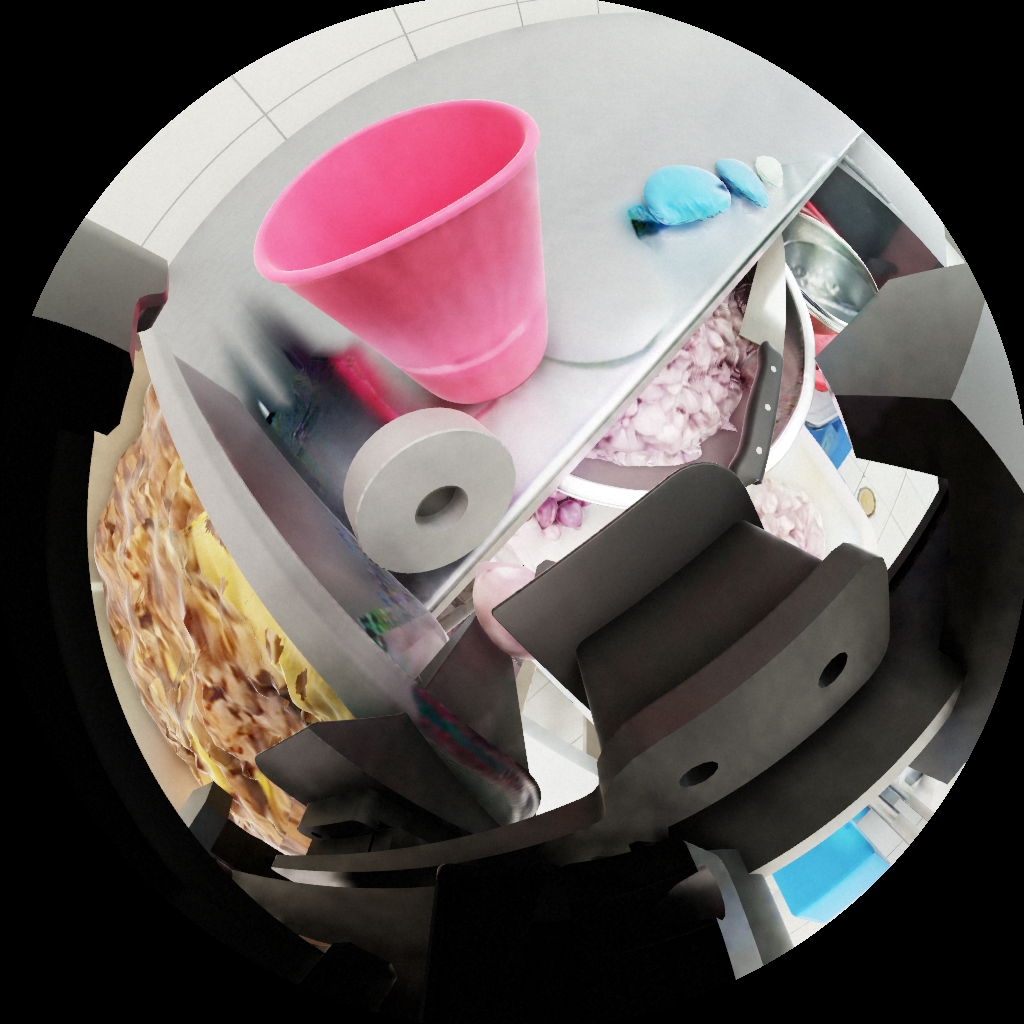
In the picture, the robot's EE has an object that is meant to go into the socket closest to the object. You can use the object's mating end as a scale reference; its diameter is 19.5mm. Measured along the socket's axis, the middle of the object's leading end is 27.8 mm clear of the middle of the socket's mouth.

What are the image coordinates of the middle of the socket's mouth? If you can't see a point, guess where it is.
(442, 510)
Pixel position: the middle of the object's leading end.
(481, 564)
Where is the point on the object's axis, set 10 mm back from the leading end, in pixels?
(500, 588)
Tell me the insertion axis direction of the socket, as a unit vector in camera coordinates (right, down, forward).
[-0.55, -0.60, 0.58]
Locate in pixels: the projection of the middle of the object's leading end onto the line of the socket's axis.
(481, 564)
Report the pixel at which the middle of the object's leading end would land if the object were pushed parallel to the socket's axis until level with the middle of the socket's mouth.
(441, 511)
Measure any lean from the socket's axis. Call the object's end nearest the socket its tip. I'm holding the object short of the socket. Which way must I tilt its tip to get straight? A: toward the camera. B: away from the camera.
B
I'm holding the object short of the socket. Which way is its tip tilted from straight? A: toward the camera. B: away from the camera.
A
